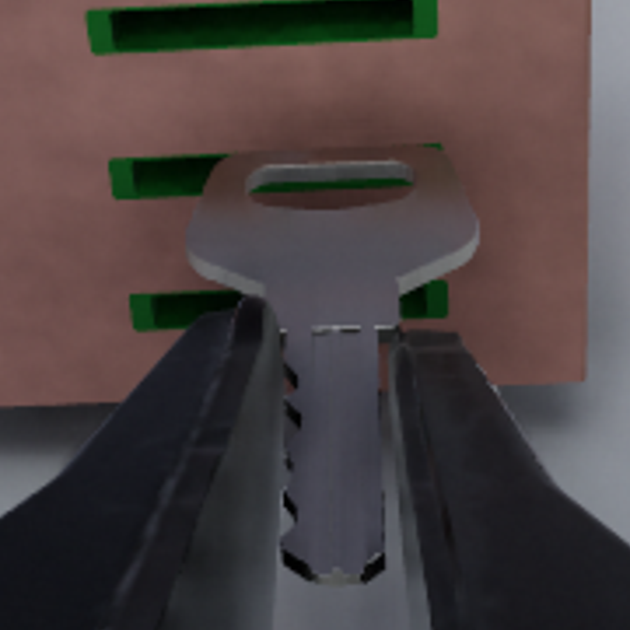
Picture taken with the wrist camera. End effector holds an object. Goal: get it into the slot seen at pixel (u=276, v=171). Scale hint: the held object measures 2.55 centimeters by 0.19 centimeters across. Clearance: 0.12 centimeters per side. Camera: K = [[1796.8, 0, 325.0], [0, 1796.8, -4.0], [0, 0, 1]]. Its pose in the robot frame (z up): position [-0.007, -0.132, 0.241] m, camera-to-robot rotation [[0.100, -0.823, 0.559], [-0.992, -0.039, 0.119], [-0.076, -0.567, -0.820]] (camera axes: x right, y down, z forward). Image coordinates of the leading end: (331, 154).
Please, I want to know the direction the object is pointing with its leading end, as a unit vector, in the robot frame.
[0.90, 0.12, -0.42]

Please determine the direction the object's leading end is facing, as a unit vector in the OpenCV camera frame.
[0.00, -0.50, 0.86]

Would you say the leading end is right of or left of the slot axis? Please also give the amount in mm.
5.2 mm right

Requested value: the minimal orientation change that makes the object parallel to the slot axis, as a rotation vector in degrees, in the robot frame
[0, 0, 0]

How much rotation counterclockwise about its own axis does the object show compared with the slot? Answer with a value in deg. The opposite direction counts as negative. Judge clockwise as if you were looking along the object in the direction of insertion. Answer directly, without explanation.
-1

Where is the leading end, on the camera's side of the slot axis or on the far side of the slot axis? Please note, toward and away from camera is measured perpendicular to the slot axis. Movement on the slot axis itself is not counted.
camera's side

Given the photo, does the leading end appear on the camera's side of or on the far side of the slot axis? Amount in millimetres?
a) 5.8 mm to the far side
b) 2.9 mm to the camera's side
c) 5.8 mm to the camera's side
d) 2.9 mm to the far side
c

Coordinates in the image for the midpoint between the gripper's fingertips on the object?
(328, 309)

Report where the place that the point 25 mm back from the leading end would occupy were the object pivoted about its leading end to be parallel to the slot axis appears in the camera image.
(330, 336)

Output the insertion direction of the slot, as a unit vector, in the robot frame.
[0.90, 0.12, -0.42]

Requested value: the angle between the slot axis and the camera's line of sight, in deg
36

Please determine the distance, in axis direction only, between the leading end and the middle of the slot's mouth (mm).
5.0

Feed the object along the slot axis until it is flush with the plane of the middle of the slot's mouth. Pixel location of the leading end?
(331, 124)

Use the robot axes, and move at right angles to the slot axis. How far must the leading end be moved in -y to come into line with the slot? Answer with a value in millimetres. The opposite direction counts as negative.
-5.4

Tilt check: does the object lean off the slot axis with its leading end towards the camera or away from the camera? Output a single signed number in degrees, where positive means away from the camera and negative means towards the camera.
0

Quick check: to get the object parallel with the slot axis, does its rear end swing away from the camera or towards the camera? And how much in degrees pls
0°
